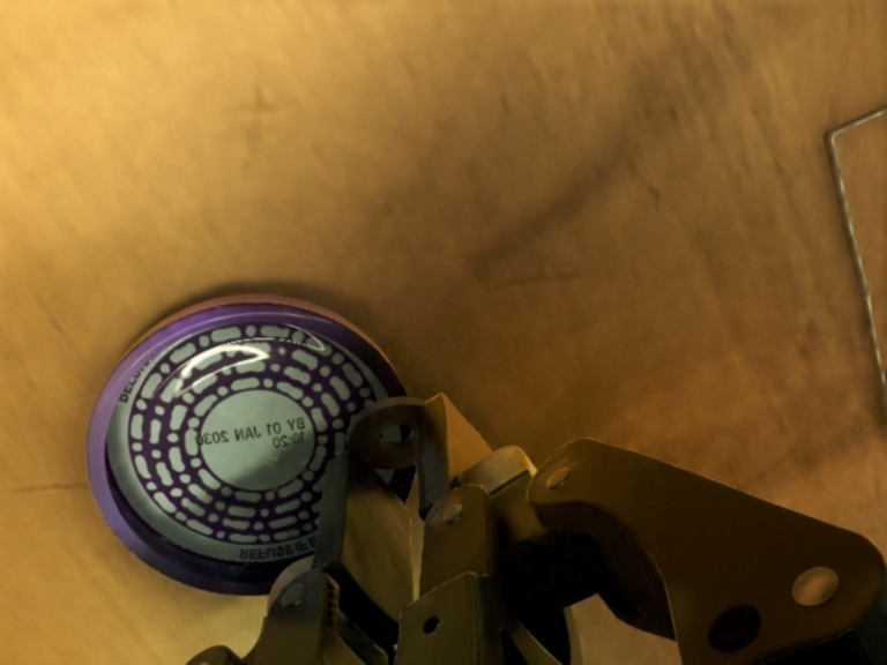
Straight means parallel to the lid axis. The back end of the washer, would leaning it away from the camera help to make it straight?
No
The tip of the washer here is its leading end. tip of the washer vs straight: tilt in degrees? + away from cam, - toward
-21.5°
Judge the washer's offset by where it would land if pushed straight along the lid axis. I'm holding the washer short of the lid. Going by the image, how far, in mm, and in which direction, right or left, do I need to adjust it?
28 mm, left
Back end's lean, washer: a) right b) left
a
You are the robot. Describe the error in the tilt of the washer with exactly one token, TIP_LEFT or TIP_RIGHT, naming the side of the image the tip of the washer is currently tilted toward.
TIP_LEFT
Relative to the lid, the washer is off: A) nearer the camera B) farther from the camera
A
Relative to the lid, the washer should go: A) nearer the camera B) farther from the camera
B
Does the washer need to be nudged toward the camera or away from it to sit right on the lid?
Away from it
